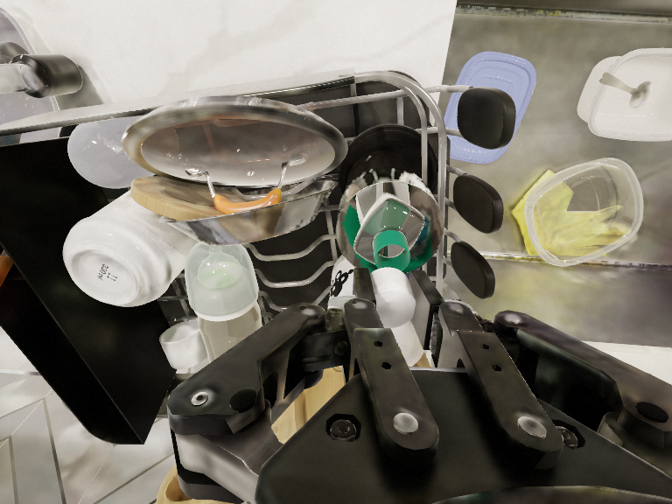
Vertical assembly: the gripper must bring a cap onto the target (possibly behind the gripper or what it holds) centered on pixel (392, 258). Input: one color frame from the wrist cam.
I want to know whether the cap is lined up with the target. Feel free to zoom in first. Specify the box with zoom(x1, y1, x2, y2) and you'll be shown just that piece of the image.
zoom(320, 210, 440, 330)
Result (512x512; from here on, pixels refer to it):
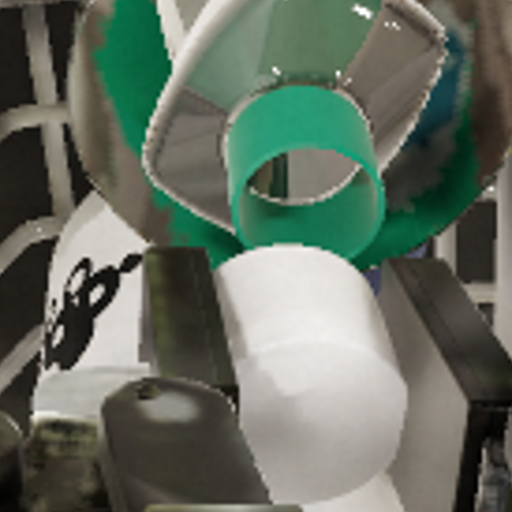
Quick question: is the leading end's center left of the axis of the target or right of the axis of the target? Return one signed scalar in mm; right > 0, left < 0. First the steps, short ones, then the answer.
Leading end at (279, 328), target at (308, 208)
Gap along the axis ≈ 24.5 mm
Pushed straight on, it lands at (267, 216)
Its miss has a component of 41.6 px left
Scale that way ≈ 7.67 px/mm
Offset = 41.6 / 7.67 = 5.4 mm
Answer: -5.4
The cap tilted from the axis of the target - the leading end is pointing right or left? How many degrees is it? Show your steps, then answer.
Leading end at (279, 328)
10 mm back along its center line: (292, 380)
If it were straight, that would be at (285, 382)
The difference has a component of 7.4 px right
At about 9.03 px/mm, that's 7.4 / 9.03 = 0.8 mm
Its back end leans asin(0.8 / 10) = 5° that way, so its leading end points left
Answer: Left, 5°
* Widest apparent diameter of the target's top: 155 px
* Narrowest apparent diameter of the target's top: 129 px
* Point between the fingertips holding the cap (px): (281, 342)
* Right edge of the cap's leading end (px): (378, 312)
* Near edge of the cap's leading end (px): (267, 245)
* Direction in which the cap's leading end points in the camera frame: [-0.02, -0.49, 0.87]
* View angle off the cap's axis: 36°
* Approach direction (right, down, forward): [0.06, -0.51, 0.86]
